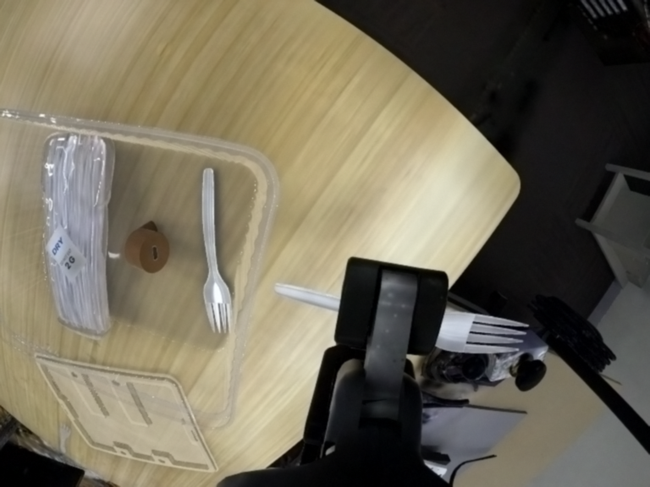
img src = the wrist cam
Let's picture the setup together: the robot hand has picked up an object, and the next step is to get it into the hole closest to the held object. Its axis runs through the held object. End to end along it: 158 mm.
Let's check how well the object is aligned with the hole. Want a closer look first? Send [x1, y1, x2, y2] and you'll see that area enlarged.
[80, 90, 360, 370]
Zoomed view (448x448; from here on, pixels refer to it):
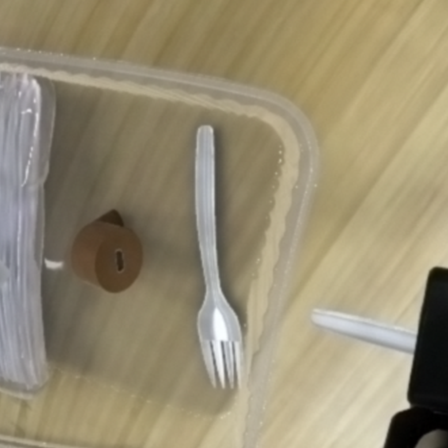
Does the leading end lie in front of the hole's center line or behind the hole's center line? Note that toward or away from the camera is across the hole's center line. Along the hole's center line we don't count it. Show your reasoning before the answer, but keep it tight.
Leading end at (311, 316), hole at (119, 260)
Gap along the axis ≈ 113.4 mm
Pushed straight in, it lands at (123, 261)
Its miss has a component of 3.3 px away from the viewer
Scale that way ≈ 1.38 px/mm
Offset = 3.3 / 1.38 = 2.4 mm
Final answer: behind
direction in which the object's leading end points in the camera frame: [-0.94, -0.16, 0.29]
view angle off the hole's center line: 42°
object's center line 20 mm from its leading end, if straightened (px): (356, 328)
